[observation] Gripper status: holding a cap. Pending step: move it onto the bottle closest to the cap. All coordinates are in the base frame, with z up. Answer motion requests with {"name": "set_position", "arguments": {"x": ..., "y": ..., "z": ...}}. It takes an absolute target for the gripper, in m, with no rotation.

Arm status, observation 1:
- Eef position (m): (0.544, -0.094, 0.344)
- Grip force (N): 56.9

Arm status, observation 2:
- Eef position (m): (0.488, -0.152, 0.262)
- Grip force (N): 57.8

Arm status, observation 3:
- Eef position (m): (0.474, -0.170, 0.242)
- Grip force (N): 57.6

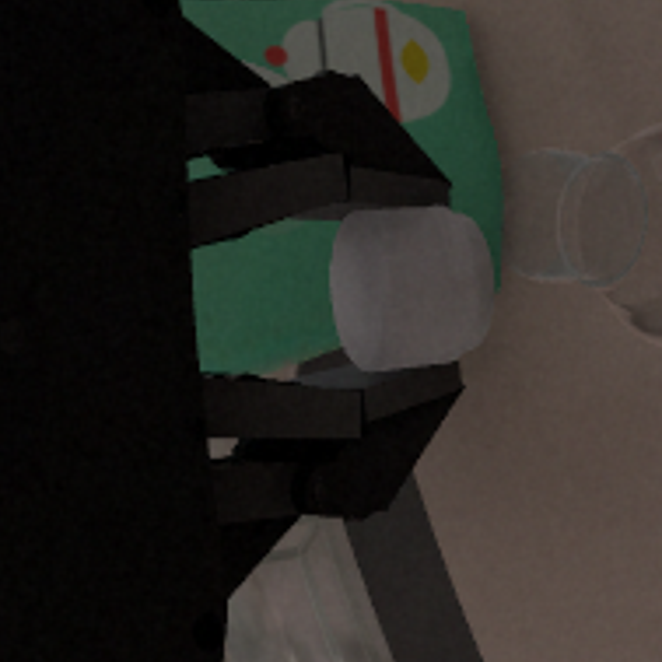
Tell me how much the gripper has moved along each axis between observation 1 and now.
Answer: (-0.070, -0.076, -0.102)
